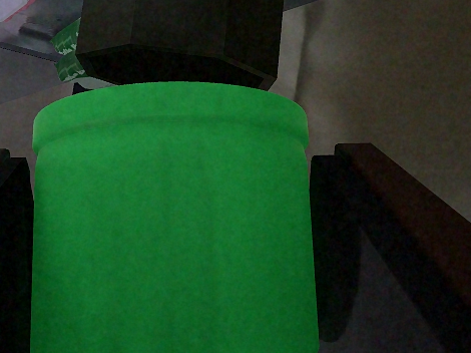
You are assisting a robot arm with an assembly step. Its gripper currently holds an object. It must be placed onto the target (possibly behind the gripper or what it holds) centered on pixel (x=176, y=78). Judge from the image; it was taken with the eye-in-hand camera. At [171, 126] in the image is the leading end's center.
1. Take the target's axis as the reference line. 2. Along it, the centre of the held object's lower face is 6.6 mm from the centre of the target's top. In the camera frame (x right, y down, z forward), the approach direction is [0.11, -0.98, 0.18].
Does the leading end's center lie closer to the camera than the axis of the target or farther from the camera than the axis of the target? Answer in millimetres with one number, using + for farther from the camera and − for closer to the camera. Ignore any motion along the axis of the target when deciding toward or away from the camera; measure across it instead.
-3.6

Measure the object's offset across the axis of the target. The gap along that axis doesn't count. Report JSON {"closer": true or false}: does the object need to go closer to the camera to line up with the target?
{"closer": false}

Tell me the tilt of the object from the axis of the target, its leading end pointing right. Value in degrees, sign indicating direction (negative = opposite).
-8

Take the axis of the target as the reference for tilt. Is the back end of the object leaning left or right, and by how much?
Right, 8°

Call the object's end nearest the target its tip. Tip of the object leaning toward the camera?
No

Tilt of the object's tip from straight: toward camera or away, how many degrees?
Away, 7°
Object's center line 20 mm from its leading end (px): [175, 312]
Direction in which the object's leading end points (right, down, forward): [-0.03, -0.96, 0.29]
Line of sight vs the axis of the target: 76°
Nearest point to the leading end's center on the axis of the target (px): [170, 130]
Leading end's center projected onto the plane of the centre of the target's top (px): [178, 70]
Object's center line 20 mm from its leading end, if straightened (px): [149, 309]
